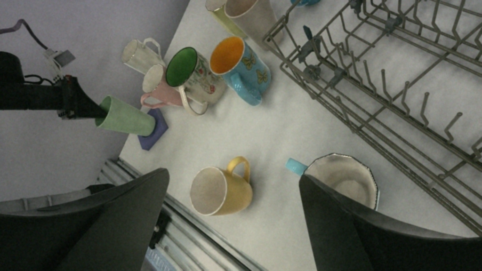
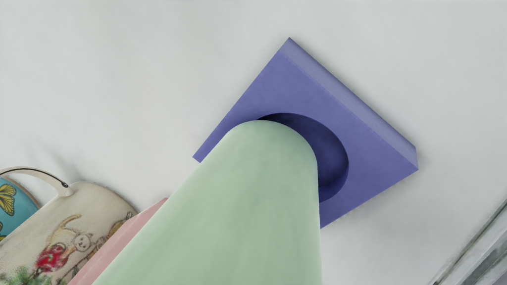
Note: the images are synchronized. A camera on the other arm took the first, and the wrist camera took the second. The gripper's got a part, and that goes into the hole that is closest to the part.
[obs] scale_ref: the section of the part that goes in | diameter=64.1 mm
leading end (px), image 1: [149, 126]
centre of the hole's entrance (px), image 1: [147, 126]
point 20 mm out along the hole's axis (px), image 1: [141, 124]
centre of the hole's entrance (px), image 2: [290, 162]
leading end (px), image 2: [267, 162]
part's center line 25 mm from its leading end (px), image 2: [257, 188]
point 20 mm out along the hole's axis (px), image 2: [282, 183]
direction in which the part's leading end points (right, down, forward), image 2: [0.25, -0.53, 0.81]
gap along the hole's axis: 3 mm
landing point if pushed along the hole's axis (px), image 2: [268, 159]
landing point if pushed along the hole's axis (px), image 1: [150, 126]
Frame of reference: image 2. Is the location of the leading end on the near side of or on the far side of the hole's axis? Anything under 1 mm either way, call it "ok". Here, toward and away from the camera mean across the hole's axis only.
far side
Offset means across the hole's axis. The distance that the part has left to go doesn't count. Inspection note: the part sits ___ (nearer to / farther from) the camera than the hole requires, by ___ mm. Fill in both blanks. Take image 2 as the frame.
Farther from, 4 mm
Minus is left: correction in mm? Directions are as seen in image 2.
13 mm
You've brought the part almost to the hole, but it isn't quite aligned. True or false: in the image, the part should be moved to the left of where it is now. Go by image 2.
False
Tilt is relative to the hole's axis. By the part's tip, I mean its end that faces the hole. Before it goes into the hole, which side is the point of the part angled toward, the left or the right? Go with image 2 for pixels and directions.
It's angled toward the left.
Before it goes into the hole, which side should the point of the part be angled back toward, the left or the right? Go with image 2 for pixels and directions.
It should be angled back toward the right.
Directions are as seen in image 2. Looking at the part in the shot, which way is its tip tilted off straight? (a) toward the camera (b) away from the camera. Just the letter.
b
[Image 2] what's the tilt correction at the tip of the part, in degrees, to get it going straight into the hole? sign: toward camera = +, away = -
+2°
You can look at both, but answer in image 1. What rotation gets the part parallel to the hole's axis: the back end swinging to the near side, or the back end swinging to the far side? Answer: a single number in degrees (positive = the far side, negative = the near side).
-4
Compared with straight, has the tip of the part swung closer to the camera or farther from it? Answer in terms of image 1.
closer
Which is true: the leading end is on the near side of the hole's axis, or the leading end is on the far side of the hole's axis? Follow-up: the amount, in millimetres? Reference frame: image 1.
14 mm to the near side
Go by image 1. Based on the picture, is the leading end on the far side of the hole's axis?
no
